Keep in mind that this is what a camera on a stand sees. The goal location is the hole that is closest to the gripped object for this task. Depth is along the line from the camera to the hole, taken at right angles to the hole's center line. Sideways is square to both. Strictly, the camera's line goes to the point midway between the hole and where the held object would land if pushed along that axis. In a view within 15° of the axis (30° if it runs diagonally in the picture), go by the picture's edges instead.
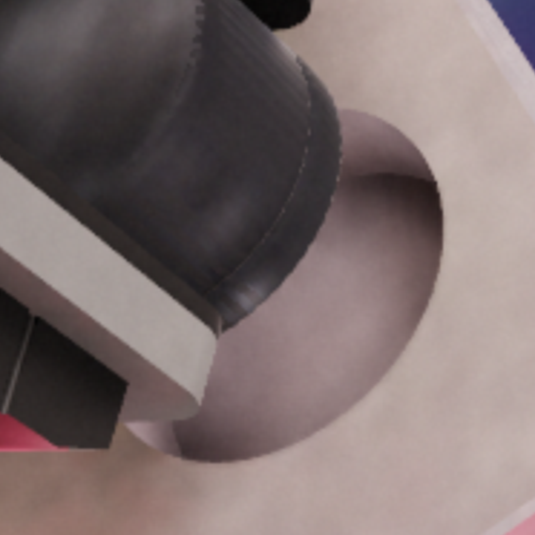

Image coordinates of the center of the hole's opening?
(264, 278)
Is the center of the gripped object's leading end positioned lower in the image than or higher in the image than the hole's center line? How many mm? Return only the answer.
0 mm
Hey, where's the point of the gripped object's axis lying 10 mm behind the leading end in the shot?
(117, 140)
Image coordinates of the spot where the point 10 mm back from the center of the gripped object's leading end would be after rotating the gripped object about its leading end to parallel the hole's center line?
(122, 139)
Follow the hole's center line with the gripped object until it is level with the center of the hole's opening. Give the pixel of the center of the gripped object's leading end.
(247, 254)
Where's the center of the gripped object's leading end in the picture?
(194, 205)
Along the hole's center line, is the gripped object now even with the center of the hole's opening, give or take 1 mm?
no
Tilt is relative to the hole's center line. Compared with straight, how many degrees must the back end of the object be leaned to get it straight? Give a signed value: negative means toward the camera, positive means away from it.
-3°
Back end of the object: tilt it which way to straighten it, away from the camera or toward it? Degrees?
Toward the camera, 3°
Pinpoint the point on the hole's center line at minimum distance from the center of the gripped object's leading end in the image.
(210, 229)
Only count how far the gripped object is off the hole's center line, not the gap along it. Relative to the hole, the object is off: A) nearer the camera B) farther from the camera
B
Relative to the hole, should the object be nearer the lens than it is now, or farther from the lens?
Nearer
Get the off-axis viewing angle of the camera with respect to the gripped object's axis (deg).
49°
